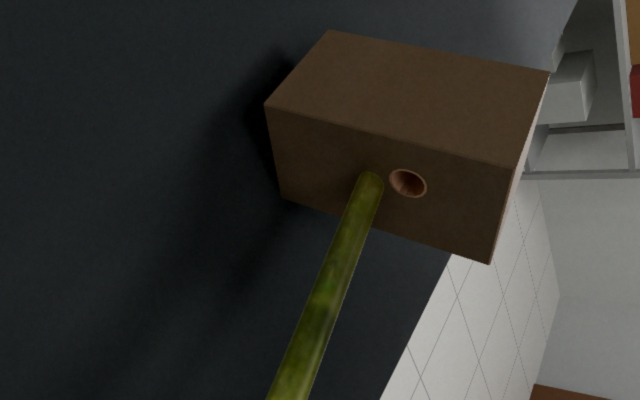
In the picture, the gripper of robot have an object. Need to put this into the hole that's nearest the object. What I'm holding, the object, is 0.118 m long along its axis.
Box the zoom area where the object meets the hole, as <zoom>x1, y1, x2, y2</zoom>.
<zoom>250, 120, 430, 300</zoom>
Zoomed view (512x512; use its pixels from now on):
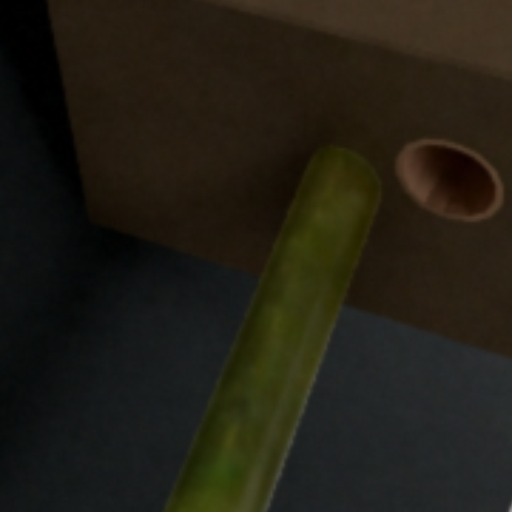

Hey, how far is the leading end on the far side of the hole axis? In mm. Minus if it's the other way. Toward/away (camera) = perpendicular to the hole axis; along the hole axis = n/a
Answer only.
+5.0

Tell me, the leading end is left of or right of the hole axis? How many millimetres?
8.3 mm left

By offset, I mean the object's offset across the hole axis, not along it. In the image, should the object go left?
No

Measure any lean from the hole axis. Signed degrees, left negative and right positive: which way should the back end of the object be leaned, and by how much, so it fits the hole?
-5°

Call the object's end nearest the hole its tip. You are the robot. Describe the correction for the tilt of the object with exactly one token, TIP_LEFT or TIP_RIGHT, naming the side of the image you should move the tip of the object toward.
TIP_RIGHT

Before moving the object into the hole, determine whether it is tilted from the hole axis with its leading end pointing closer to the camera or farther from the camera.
Farther

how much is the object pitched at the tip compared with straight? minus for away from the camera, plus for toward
-3°

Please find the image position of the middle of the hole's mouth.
[448, 181]

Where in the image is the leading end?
[348, 172]

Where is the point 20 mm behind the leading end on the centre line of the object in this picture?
[277, 332]

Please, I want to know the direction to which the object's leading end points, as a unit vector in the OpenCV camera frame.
[0.36, -0.69, 0.63]

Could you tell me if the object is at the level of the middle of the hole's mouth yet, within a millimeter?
Yes

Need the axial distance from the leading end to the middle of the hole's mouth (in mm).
0.5

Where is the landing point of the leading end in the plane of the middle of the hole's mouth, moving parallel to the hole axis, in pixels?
[350, 168]

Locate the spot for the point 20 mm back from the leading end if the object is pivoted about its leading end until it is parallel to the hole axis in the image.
[255, 330]
